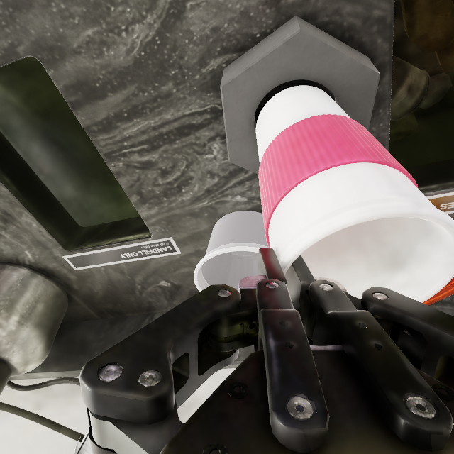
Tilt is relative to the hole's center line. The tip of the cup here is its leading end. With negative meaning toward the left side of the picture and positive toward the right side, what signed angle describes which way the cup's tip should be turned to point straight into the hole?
+8°
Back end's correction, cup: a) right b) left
b
